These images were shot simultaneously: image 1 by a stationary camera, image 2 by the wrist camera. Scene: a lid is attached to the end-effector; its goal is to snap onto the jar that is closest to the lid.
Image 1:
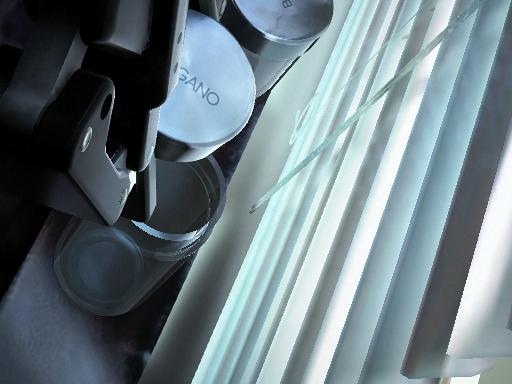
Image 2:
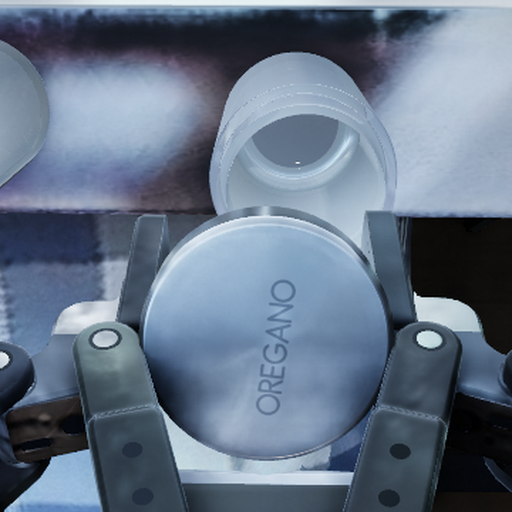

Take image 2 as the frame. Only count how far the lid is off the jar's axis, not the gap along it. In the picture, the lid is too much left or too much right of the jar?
Too much left

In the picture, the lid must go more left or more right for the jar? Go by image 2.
More right

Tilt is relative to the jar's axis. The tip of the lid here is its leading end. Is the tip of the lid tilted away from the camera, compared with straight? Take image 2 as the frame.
Yes

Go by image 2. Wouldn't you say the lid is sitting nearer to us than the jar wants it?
No
